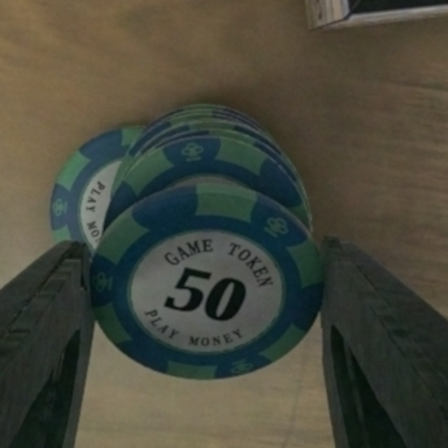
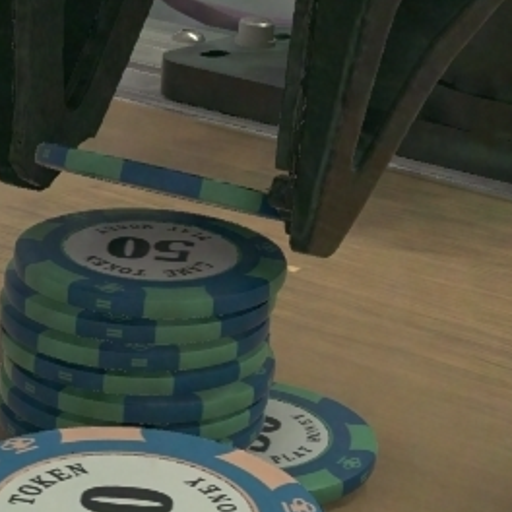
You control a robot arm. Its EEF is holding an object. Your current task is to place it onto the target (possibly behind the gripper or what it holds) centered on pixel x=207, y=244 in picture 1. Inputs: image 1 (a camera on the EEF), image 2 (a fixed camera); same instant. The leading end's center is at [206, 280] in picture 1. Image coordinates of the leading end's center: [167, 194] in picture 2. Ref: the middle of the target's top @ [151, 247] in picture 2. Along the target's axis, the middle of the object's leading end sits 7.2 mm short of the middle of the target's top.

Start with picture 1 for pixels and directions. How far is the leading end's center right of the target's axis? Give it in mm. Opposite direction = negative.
-0.1
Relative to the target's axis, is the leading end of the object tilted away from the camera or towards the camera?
Towards
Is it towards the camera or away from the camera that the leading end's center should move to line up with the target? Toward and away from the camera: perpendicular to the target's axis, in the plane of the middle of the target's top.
Towards
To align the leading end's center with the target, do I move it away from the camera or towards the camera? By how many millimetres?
3.8 mm towards
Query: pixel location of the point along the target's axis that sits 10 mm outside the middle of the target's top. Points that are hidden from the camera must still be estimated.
[207, 265]
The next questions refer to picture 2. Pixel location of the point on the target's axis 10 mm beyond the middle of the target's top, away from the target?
[156, 182]
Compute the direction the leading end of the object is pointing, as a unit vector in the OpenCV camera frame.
[-0.23, 0.97, 0.01]
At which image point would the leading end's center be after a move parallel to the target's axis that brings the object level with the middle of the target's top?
[164, 241]
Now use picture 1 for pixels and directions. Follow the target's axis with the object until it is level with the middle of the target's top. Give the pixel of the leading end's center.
[206, 265]
